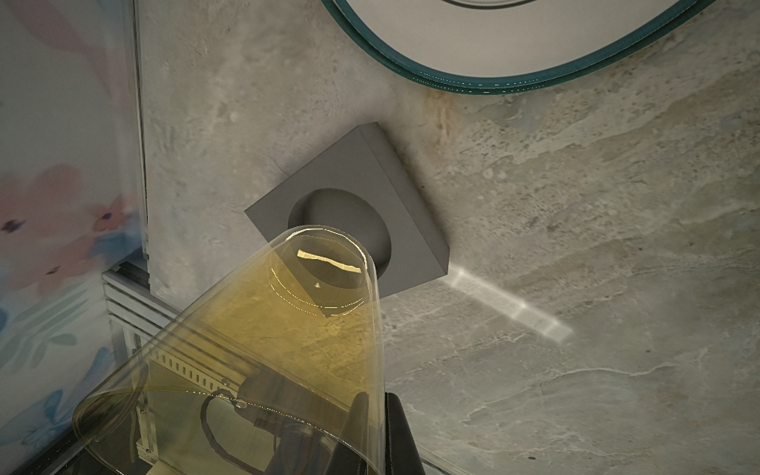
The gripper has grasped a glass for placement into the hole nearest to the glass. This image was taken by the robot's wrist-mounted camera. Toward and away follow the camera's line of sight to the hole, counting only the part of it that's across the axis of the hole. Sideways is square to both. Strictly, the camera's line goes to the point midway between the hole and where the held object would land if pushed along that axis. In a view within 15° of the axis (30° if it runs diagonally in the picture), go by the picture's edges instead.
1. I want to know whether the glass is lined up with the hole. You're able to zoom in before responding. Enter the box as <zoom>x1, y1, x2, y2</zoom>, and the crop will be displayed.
<zoom>30, 25, 480, 475</zoom>
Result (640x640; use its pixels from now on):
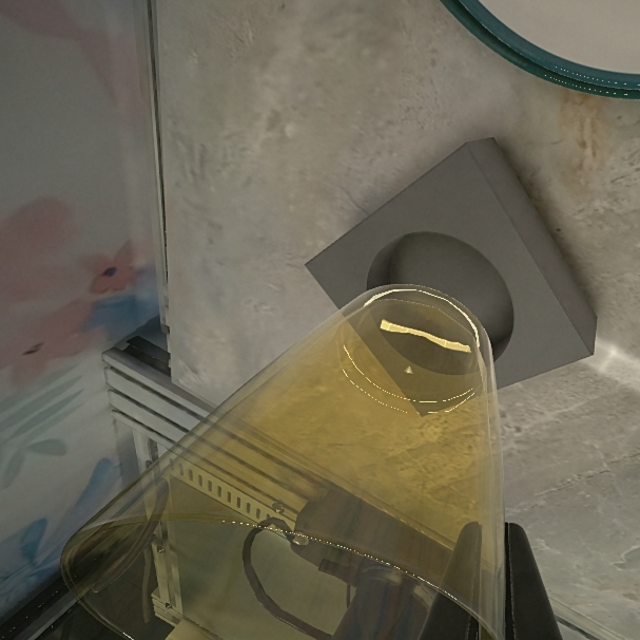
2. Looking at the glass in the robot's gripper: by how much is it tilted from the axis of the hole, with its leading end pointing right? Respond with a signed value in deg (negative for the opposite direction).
-11
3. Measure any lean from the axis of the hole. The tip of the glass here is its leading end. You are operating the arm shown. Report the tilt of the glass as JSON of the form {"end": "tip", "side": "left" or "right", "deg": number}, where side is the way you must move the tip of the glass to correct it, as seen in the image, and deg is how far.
{"end": "tip", "side": "right", "deg": 11}
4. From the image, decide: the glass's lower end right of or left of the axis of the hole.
Right
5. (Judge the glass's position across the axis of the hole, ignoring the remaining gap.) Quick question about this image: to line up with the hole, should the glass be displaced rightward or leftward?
It should be displaced leftward.
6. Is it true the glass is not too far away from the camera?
No
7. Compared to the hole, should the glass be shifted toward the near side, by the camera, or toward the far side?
Toward the near side, 6 mm.
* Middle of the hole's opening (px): (437, 309)
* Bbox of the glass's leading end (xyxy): [340, 282, 492, 405]
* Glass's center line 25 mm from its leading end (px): (396, 395)
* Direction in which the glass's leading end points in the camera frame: [0.08, -0.51, 0.86]
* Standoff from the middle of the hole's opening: 22 mm
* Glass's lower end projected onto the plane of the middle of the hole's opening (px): (438, 324)
